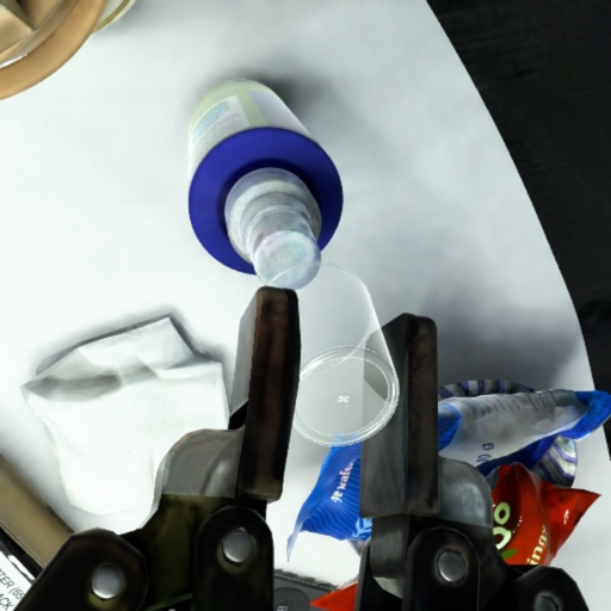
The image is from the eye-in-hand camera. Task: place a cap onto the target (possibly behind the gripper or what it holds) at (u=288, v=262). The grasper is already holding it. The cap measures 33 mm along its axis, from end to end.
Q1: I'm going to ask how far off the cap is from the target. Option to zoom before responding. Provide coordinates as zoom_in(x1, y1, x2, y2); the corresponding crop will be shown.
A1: zoom_in(240, 140, 510, 410)
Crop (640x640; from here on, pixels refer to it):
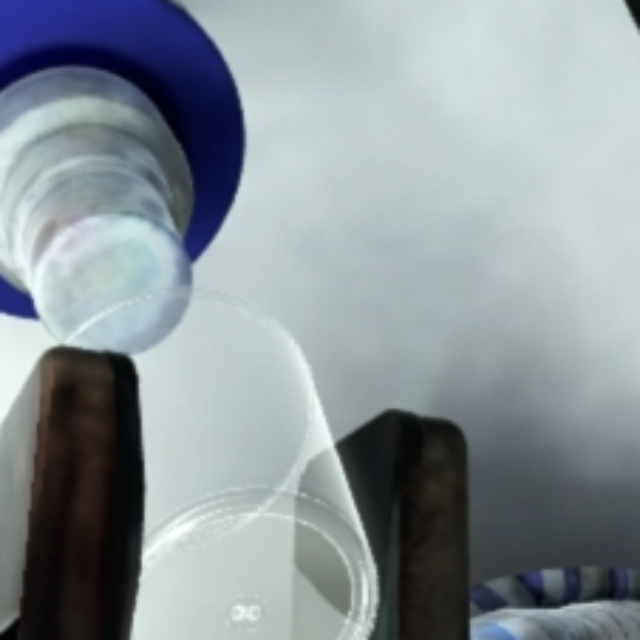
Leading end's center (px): [171, 421]
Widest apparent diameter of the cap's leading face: 295 px
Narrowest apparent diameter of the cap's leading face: 258 px
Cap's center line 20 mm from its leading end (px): [213, 528]
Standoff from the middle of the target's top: 29.7 mm
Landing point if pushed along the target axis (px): [126, 306]
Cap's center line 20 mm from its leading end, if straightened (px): [212, 525]
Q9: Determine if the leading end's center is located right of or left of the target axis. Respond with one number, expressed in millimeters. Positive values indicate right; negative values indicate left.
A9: 0.5
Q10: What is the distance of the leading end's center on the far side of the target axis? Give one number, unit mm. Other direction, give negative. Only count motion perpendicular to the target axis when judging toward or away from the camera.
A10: 2.3
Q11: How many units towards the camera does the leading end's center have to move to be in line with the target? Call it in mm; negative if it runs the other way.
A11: 2.3
